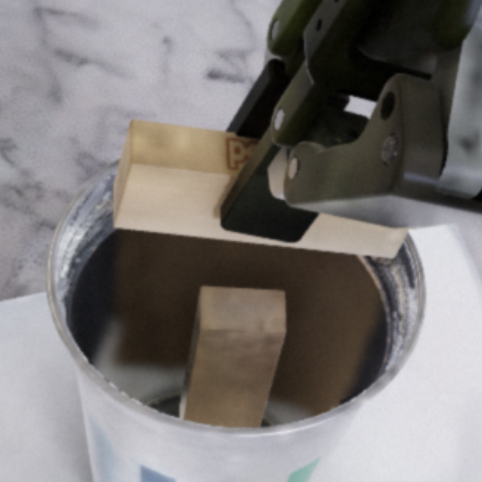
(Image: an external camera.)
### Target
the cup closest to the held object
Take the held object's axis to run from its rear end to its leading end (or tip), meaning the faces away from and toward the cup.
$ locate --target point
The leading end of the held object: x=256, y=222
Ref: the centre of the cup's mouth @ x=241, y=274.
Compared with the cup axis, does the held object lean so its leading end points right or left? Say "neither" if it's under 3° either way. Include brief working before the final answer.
Leading end at x=256, y=222
10 mm back along its center line: x=265, y=198
If it were straight, that would be at x=261, y=198
The difference has a component of 4.2 px right
At about 3.94 px/mm, that's 4.2 / 3.94 = 1.1 mm
Its rear end leans asin(1.1 / 10) = 6° that way, so its leading end points left
Answer: left

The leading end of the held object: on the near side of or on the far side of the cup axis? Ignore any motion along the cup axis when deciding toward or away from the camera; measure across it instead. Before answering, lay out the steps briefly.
Leading end at x=256, y=222, cup at x=241, y=274
Gap along the axis ≈ 10.9 mm
Pushed straight in, it lands at x=251, y=246
Its miss has a component of 29.3 px to the far side
Scale that way ≈ 3.07 px/mm
Offset = 29.3 / 3.07 = 9.5 mm
Answer: far side

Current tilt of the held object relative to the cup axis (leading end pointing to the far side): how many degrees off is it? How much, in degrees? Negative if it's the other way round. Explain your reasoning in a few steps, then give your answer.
Leading end at x=256, y=222
10 mm back along its center line: x=265, y=198
If it were straight, that would be at x=261, y=198
The difference has a component of 1.7 px to the far side
At about 3.07 px/mm, that's 1.7 / 3.07 = 0.6 mm
Its rear end leans asin(0.6 / 10) = 3° that way, so its leading end points to the near side
Answer: -3
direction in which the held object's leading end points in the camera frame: [-0.31, 0.62, 0.73]
